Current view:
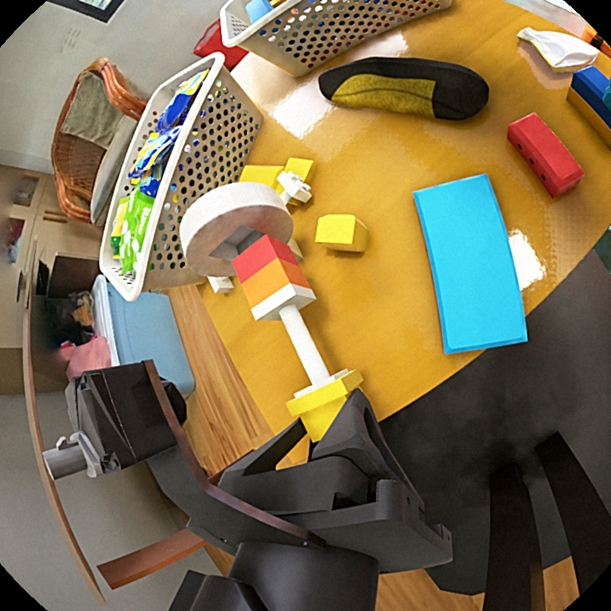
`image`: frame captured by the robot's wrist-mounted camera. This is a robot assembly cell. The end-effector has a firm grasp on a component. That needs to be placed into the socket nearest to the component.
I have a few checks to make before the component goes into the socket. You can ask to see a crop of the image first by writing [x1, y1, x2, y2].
[140, 150, 410, 420]
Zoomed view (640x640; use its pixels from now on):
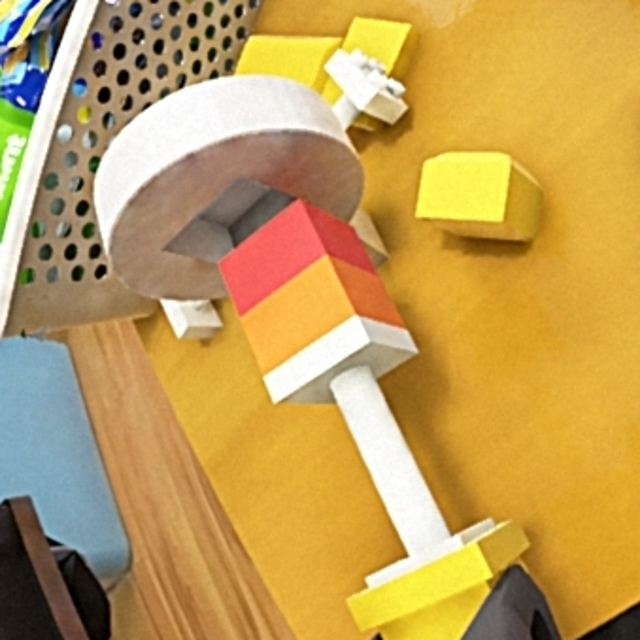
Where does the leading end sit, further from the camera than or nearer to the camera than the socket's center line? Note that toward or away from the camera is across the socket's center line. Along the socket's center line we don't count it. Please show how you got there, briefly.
Leading end at (288, 244), socket at (240, 227)
Gap along the axis ≈ 14.8 mm
Pushed straight in, it lands at (272, 207)
Its miss has a component of 6.3 px nearer to the camera
Scale that way ≈ 1.75 px/mm
Offset = 6.3 / 1.75 = 3.6 mm
Answer: nearer
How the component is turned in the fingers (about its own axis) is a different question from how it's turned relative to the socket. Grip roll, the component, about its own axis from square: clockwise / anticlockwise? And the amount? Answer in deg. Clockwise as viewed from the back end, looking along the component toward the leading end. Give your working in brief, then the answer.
Across its leading end, its midline runs from (250, 273) to (328, 214)
Square in the fingers, that would run from (252, 273) to (327, 213)
So it's rolled about 3° clockwise
Answer: clockwise, 3°
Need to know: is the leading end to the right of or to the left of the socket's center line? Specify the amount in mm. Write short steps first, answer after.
Leading end at (288, 244), socket at (240, 227)
Gap along the axis ≈ 14.8 mm
Pushed straight in, it lands at (272, 207)
Its miss has a component of 37.5 px to the right
Scale that way ≈ 3.17 px/mm
Offset = 37.5 / 3.17 = 11.8 mm
Answer: right, 11.8 mm
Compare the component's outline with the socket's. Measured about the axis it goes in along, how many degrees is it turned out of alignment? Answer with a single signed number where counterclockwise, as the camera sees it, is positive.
-5 degrees
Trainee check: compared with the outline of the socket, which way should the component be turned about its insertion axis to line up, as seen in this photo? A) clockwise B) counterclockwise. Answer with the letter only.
B
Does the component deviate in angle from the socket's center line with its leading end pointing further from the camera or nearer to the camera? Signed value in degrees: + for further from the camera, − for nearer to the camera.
-2
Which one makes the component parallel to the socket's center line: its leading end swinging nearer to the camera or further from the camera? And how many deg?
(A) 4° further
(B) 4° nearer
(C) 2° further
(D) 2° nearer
C
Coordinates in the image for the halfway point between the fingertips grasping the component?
(471, 603)
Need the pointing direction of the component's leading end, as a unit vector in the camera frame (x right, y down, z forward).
[-0.43, -0.87, 0.26]
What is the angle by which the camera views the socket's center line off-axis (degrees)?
56°
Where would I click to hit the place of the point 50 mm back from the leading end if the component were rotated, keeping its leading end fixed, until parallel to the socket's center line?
(350, 389)
